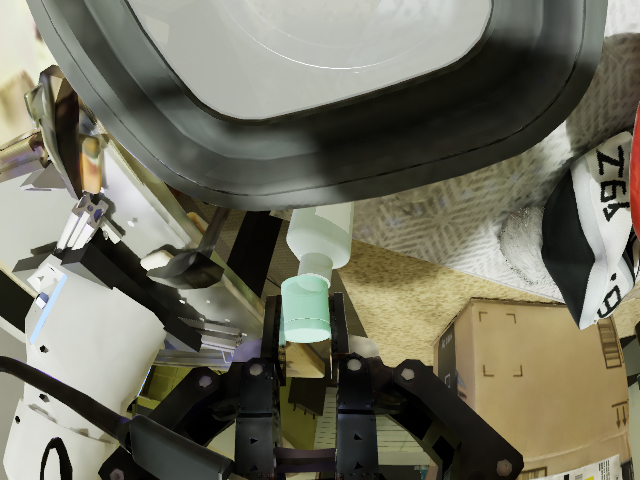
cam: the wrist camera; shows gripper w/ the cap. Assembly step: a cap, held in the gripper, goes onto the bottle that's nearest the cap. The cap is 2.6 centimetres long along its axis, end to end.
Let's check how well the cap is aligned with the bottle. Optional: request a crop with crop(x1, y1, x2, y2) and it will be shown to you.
crop(220, 230, 380, 390)
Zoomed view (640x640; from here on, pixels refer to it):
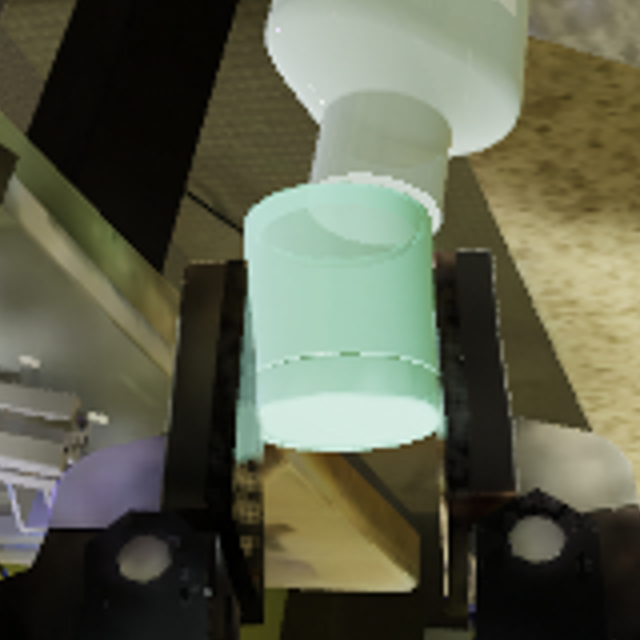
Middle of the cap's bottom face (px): [337, 223]
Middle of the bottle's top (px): [373, 211]
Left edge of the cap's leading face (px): [244, 222]
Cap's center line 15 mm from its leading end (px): [341, 339]
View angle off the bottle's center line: 59 deg
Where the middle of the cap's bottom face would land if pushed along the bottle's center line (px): [346, 171]

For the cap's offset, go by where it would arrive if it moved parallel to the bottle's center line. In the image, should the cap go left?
No

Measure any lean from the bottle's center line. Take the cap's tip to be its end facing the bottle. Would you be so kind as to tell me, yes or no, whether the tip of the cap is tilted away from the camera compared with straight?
No

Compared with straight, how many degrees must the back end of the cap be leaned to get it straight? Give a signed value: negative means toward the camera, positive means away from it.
-4°

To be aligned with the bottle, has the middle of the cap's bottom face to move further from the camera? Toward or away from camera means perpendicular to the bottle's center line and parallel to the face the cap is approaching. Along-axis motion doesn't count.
Yes

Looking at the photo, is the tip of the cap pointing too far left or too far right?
It's pointing too far left.

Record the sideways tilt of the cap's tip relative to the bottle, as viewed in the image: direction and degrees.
Left, 11°
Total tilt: 11 deg
